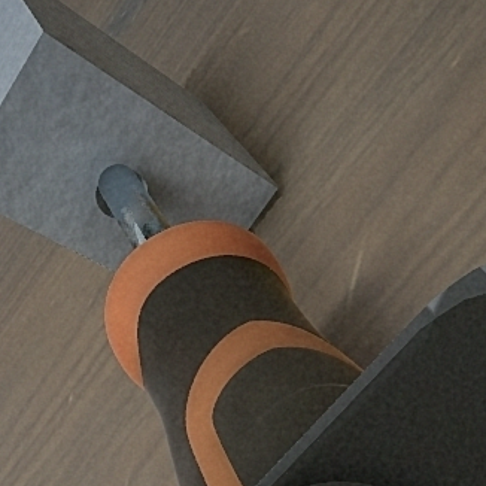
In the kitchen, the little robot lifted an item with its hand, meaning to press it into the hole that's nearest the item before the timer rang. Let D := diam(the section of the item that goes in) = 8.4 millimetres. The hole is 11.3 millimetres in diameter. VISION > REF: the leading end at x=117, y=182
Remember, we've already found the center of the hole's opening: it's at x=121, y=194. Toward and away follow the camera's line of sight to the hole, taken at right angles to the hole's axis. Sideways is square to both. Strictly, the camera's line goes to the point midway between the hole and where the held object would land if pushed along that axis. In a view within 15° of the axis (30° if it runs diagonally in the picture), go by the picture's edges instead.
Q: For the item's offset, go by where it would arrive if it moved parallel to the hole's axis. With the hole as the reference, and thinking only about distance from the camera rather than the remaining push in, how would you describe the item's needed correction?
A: Further from the camera
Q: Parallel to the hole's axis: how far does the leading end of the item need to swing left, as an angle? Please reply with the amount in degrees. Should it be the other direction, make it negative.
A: 0
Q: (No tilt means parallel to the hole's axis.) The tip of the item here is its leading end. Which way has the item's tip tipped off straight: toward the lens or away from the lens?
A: Toward the lens, by 2°.
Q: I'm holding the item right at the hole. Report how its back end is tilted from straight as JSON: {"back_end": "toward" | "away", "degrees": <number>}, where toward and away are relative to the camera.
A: {"back_end": "away", "degrees": 2}
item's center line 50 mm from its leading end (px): x=194, y=304
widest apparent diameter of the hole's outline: 53 px
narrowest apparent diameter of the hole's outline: 49 px
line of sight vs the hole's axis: 28°
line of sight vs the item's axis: 29°
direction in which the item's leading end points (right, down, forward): [-0.39, -0.63, 0.68]
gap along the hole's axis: 1 mm
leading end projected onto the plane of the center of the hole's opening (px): x=115, y=179
